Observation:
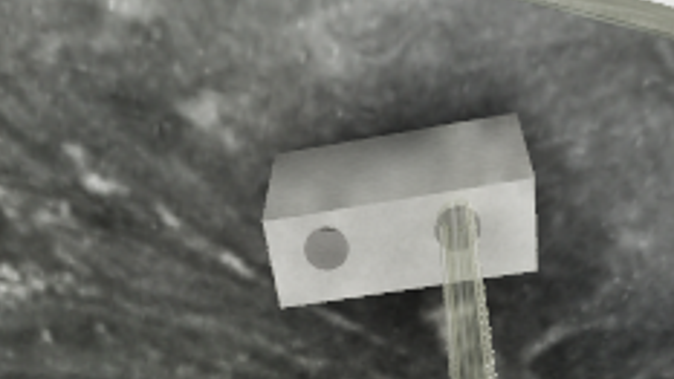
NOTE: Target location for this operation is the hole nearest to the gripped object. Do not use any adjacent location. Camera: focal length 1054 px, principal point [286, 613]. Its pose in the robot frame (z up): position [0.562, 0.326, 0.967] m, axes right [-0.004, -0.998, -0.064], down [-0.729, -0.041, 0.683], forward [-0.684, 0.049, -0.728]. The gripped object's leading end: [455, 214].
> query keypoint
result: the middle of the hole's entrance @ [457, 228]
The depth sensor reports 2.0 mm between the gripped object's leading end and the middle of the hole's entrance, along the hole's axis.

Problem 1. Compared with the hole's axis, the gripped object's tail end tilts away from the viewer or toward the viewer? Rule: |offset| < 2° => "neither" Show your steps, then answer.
If it were straight, the gripped object would be seen about 23° from end-on
It's seen about 28° from end-on
Its tail end leans 28 - 23 = 5° away from the viewer, so its leading end points toward the viewer
=> away

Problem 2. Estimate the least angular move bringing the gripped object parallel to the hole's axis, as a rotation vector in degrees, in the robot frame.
[0, 5, 0]

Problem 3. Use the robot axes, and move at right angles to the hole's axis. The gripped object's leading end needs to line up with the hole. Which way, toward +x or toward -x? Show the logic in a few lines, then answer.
Move to the right ≈ 0.0 mm, along [0.23, -0.97, 0.00]
Move away from the viewer ≈ 4.7 mm, along [-0.97, -0.23, 0.00]
x: 0.0 × 0.23 + 4.7 × -0.97 = -4.6 mm
=> -x

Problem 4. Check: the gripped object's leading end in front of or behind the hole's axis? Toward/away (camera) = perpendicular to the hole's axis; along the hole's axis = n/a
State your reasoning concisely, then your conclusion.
Leading end at [455, 214], hole at [457, 228]
Gap along the axis ≈ 2.0 mm
Pushed straight in, it lands at [455, 211]
Its miss has a component of 17.2 px toward the viewer
Scale that way ≈ 3.65 px/mm
Offset = 17.2 / 3.65 = 4.7 mm
=> in front

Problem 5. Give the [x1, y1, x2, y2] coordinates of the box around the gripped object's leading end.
[437, 197, 474, 231]

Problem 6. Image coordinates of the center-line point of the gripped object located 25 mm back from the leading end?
[461, 264]

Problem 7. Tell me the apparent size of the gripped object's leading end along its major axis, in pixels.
38

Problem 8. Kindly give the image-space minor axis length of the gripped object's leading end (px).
34

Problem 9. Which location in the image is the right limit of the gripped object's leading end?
[474, 211]

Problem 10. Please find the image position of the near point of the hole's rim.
[454, 206]

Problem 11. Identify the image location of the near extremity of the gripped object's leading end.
[453, 197]

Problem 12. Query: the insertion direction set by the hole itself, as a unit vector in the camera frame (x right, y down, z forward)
[0.06, -0.68, 0.73]
